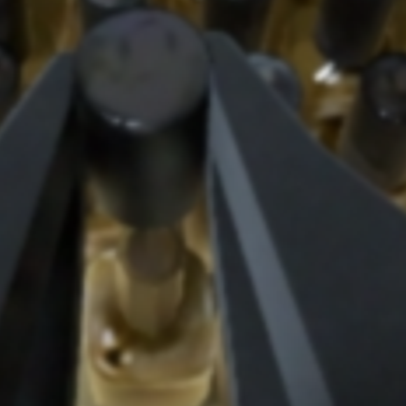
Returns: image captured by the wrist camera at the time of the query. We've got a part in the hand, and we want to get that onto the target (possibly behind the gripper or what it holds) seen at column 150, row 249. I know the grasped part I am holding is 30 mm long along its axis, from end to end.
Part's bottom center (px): (148, 172)
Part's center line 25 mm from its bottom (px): (143, 82)
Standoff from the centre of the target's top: 39 mm
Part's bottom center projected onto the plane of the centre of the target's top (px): (147, 276)
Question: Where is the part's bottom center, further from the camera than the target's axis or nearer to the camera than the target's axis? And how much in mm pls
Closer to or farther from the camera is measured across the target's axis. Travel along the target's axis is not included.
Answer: Nearer, 4 mm
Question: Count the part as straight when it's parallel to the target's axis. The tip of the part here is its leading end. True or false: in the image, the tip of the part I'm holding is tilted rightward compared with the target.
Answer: True
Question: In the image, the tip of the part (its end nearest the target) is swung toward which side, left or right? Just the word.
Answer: right
